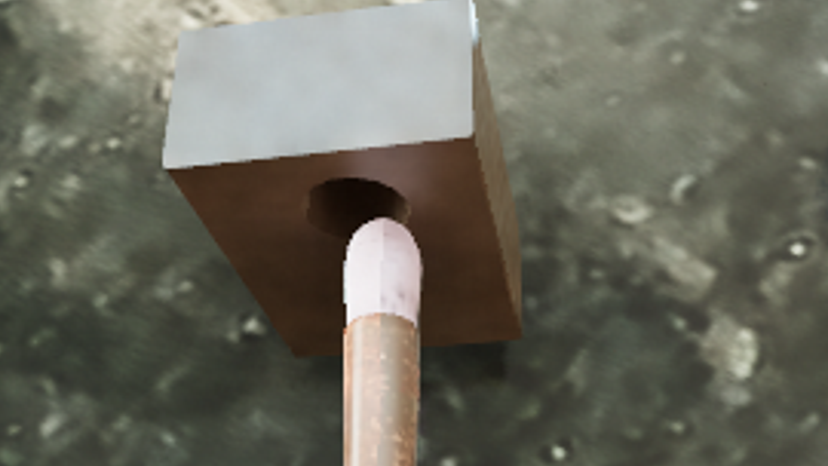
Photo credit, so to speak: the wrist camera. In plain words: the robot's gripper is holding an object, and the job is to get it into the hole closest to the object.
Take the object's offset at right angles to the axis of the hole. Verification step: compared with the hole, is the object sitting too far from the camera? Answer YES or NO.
YES

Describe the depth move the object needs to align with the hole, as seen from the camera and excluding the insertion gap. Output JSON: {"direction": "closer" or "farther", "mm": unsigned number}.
{"direction": "closer", "mm": 1.8}

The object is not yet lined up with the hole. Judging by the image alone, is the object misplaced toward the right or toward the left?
Toward the right

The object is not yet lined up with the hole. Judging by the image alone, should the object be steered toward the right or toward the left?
Toward the left
